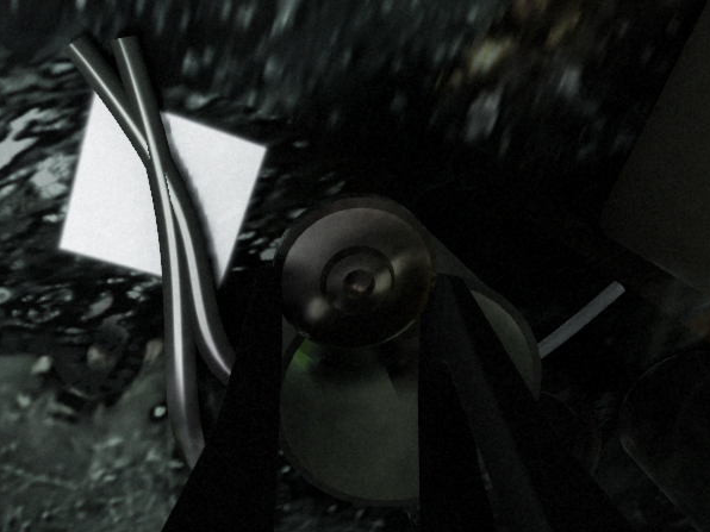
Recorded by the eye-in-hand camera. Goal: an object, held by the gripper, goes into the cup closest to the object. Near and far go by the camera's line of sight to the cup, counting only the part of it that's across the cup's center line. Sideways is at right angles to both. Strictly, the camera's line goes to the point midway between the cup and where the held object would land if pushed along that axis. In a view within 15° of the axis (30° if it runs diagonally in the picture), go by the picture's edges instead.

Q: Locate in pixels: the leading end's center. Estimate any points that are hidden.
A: [352, 269]
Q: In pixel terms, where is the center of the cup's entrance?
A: [409, 400]
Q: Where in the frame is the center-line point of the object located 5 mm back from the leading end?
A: [357, 280]
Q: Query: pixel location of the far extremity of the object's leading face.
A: [380, 332]
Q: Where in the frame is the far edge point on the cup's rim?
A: [447, 488]
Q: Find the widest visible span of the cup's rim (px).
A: 259 px
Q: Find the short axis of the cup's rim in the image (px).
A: 209 px
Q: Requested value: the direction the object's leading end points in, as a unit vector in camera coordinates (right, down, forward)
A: [-0.14, -0.41, 0.90]
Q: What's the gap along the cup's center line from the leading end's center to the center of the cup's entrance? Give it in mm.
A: 1 mm
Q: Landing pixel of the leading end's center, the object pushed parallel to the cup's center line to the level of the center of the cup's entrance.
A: [352, 268]
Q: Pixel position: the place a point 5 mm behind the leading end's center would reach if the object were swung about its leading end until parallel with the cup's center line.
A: [357, 279]
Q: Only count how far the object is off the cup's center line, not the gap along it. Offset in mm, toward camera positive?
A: 34 mm
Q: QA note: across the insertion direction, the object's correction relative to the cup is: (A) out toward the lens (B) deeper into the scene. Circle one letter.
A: B
